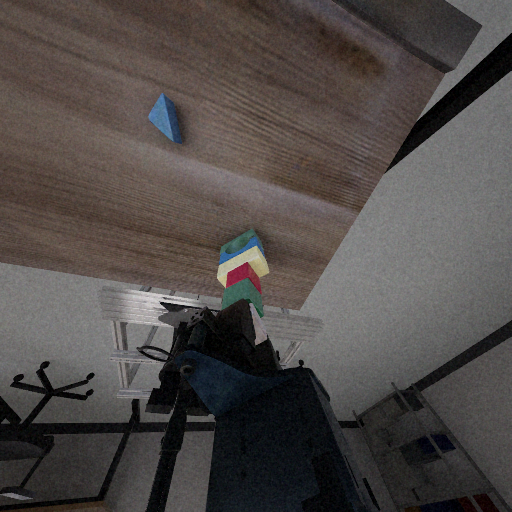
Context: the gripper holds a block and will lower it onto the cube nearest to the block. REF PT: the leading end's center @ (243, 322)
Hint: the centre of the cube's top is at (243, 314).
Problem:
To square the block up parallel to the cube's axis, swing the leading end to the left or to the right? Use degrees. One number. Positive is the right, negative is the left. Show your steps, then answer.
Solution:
Leading end at (243, 322)
10 mm back along its center line: (243, 330)
If it were straight, that would be at (243, 332)
The difference has a component of 0.1 px to the right
At about 1.24 px/mm, that's 0.1 / 1.24 = 0.1 mm
Its rear end leans asin(0.1 / 10) = 1° that way, so its leading end points to the left
Answer: 1
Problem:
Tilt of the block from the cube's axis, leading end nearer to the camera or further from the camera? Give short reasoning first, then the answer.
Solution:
If it were straight, the block would be seen about 52° from end-on
It's seen about 38° from end-on
Its rear end leans 52 - 38 = 14° nearer to the camera, so its leading end points further from the camera
Answer: Further
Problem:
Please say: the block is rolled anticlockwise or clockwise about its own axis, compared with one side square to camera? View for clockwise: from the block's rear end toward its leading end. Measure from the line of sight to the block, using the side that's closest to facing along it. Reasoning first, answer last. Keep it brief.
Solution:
Across its leading end, its midline runs from (227, 329) to (259, 315)
Square to the camera, that would run from (225, 323) to (260, 320)
So it's rolled about 24° anticlockwise
Answer: Anticlockwise
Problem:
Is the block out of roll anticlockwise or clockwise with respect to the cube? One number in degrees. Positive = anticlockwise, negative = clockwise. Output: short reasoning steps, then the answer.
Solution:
Across its leading end, its midline runs from (227, 329) to (259, 315)
Matched to the cube, that would run from (228, 330) to (258, 313)
So it's rolled about 6° clockwise
Answer: -6
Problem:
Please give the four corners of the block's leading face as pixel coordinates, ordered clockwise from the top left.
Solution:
(219, 316), (252, 301), (265, 327), (234, 341)
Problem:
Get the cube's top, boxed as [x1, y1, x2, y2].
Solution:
[220, 297, 265, 328]
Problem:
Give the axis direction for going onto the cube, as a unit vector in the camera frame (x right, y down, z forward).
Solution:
[-0.09, -0.50, 0.86]
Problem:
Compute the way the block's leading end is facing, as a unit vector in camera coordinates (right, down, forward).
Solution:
[-0.10, -0.28, 0.95]
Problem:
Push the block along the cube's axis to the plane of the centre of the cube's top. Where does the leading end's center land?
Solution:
(242, 314)
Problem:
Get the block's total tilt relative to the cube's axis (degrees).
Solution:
14 deg
